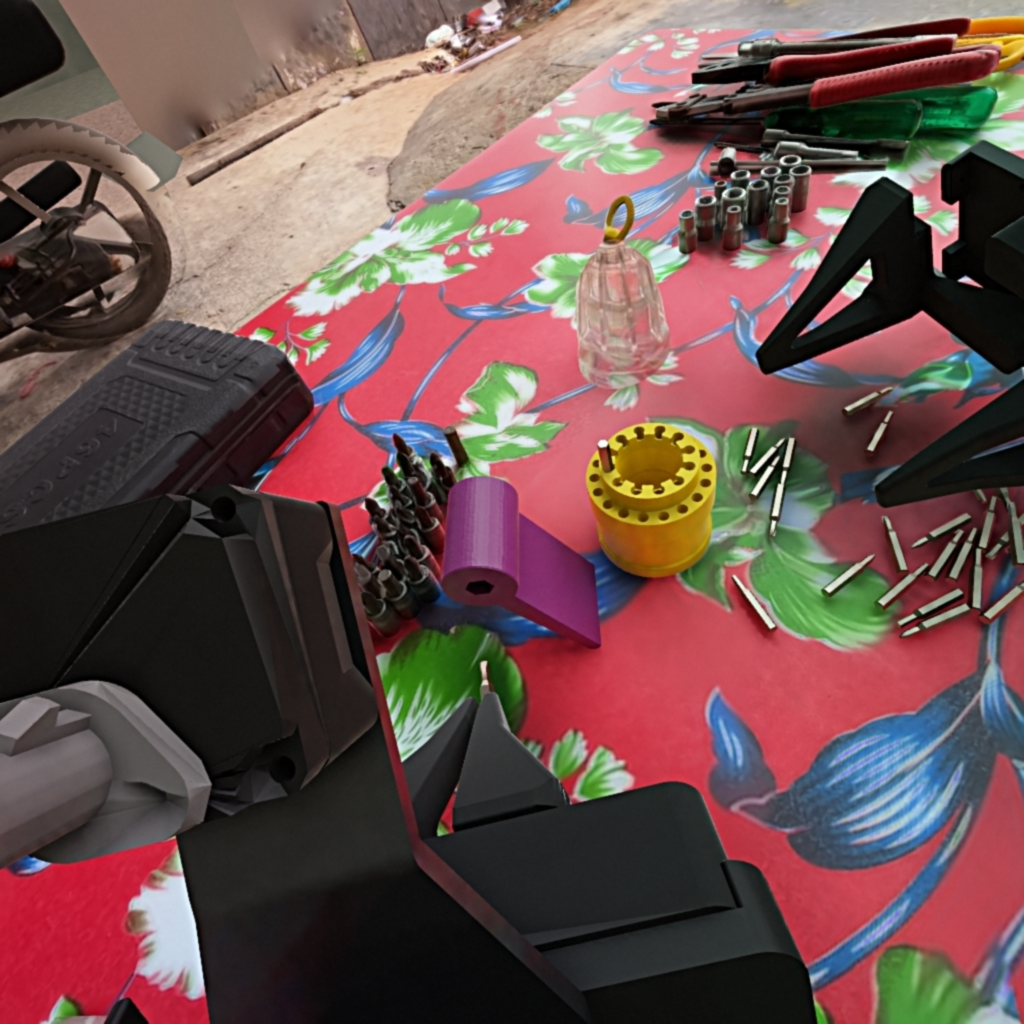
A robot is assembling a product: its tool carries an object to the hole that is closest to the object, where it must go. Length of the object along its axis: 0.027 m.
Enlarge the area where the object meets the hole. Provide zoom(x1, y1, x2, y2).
zoom(410, 530, 600, 720)
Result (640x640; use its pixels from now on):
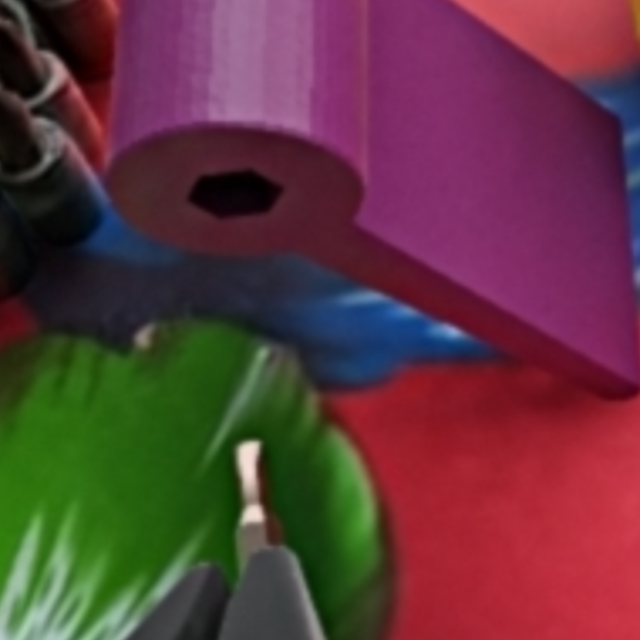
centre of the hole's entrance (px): (234, 194)
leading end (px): (247, 444)
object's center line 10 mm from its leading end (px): (259, 541)
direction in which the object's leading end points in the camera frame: [-0.14, -0.74, 0.66]
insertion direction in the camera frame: [0.01, -0.80, 0.60]
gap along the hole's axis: 25.5 mm
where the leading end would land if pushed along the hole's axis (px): (255, 210)
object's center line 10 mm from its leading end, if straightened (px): (244, 545)
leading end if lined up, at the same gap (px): (225, 430)
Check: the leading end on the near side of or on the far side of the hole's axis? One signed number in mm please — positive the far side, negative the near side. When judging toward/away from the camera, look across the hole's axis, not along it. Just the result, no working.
+3.1
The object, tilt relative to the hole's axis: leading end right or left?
left
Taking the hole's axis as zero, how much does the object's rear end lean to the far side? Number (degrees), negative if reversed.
-5.4
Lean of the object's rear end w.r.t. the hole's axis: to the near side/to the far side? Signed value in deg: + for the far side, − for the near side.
-5.4
